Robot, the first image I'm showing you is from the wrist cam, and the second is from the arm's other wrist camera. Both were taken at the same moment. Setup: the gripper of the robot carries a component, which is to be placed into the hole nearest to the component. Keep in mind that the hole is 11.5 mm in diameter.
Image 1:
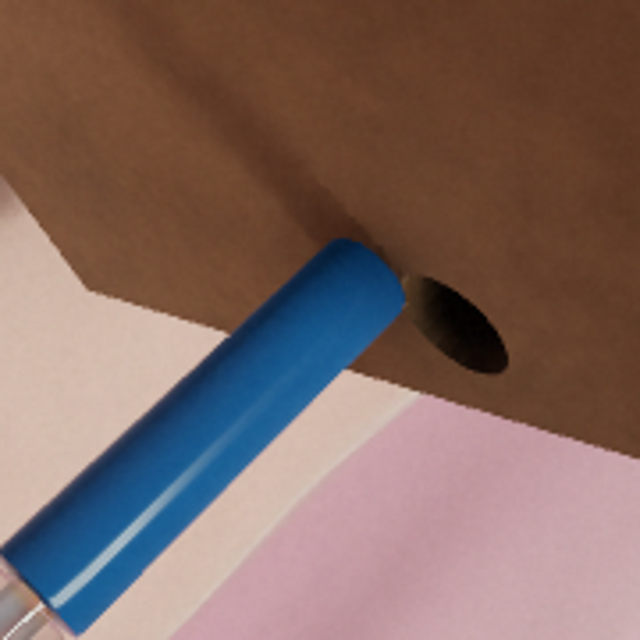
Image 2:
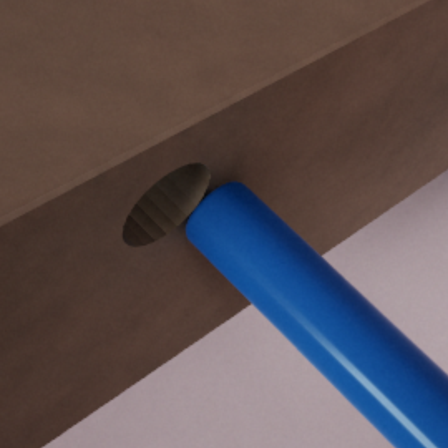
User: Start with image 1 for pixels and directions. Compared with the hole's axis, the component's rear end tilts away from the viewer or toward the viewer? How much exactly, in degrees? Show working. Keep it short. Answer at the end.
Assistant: Leading end at [371, 271]
30 mm back along its center line: [128, 505]
If it were straight, that would be at [133, 510]
The difference has a component of 0.8 px away from the viewer
At about 2.19 px/mm, that's 0.8 / 2.19 = 0.4 mm
Its rear end leans asin(0.4 / 30) = 1° that way, so its leading end points toward the viewer
=> away, 1°
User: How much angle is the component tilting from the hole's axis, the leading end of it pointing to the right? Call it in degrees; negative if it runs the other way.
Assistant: 1
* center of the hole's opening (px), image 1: [452, 325]
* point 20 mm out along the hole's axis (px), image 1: [294, 489]
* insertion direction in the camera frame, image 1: [0.70, -0.68, 0.19]
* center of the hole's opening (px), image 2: [167, 205]
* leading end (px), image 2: [211, 207]
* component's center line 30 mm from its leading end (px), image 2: [403, 393]
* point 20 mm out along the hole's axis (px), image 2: [300, 339]
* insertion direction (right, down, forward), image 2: [-0.71, -0.70, 0.12]
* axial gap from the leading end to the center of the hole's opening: 0.2 mm
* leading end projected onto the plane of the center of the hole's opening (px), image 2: [210, 206]
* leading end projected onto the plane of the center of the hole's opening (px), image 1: [372, 269]
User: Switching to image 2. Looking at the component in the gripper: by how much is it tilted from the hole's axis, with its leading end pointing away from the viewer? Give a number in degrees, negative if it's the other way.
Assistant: -1
